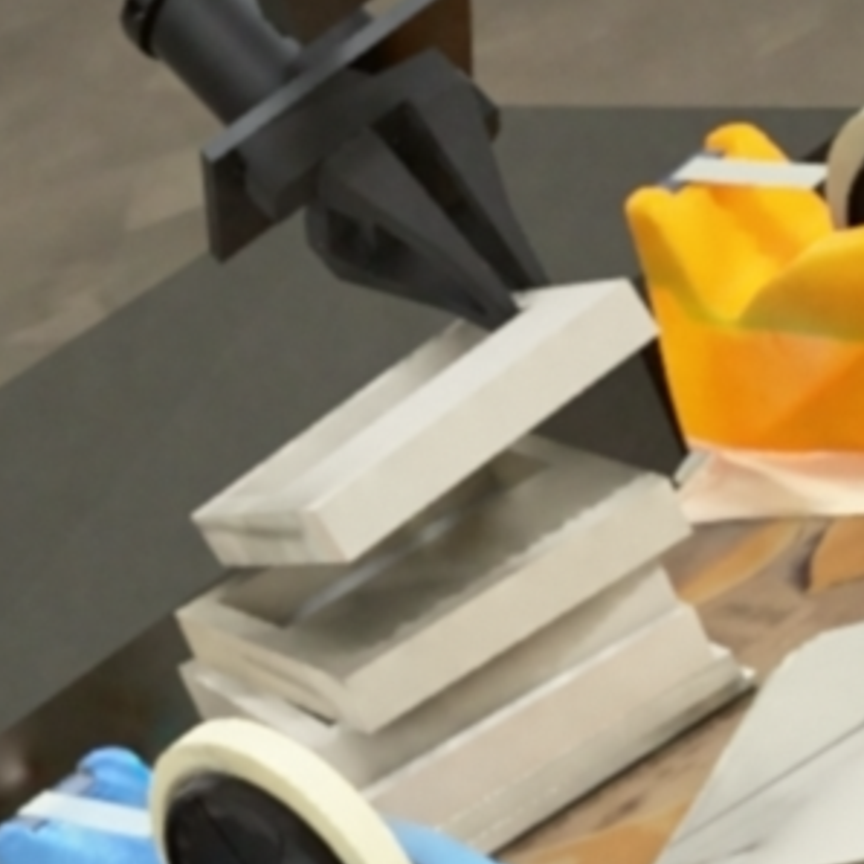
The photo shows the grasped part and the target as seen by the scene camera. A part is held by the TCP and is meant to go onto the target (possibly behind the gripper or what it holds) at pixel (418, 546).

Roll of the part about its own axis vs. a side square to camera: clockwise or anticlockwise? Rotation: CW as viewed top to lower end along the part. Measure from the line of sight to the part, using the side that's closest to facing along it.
Anticlockwise

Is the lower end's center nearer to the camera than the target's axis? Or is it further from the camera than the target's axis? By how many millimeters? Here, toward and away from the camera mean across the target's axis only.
Unclear from this view: somewhere between 1 mm further and 12 mm further. A closer look or another angle would help.

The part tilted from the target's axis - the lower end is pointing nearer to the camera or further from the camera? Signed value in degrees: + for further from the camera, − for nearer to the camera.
-10

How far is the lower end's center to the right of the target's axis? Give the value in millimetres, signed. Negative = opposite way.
18

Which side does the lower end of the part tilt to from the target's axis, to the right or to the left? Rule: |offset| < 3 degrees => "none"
Right

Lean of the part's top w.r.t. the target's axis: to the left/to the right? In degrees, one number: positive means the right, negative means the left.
-9
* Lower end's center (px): [439, 450]
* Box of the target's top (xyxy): [173, 419, 669, 680]
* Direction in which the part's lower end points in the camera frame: [0.54, 0.81, 0.21]
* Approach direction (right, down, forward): [0.39, 0.84, 0.38]
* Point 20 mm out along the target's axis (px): [391, 489]
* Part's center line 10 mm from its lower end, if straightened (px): [425, 422]
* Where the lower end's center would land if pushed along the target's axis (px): [469, 516]
